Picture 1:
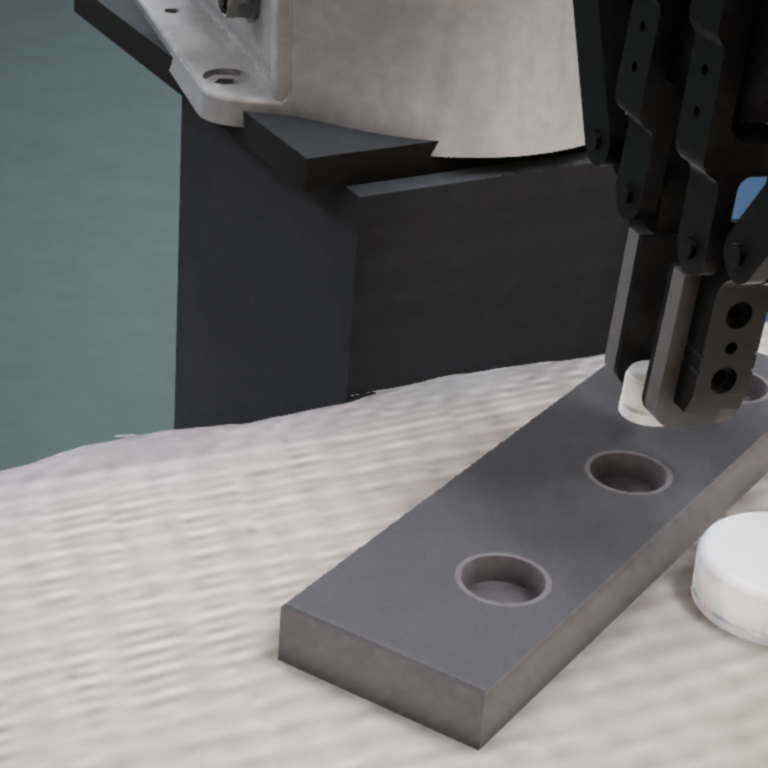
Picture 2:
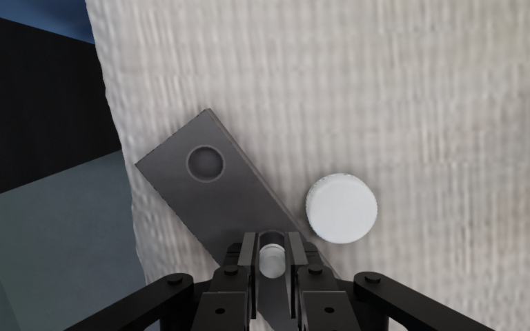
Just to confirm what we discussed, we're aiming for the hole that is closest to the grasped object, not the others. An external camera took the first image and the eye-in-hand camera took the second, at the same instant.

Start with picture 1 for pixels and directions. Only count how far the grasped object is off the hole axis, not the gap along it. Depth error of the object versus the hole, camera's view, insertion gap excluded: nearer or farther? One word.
farther
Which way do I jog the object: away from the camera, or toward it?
toward
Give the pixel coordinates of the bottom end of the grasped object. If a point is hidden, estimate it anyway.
(648, 412)
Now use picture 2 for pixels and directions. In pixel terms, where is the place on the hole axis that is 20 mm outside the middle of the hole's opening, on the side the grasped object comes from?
(271, 265)
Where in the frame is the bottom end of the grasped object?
(272, 256)
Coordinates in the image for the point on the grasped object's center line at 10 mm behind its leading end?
(272, 266)
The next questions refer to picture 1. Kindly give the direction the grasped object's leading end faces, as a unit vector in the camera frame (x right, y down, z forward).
[-0.06, 0.89, 0.46]
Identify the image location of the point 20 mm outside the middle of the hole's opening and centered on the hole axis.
(639, 396)
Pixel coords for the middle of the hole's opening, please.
(628, 472)
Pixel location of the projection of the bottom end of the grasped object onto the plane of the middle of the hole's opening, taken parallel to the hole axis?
(639, 471)
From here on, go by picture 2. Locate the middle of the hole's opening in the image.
(271, 246)
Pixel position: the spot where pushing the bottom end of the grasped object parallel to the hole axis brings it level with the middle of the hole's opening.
(272, 242)
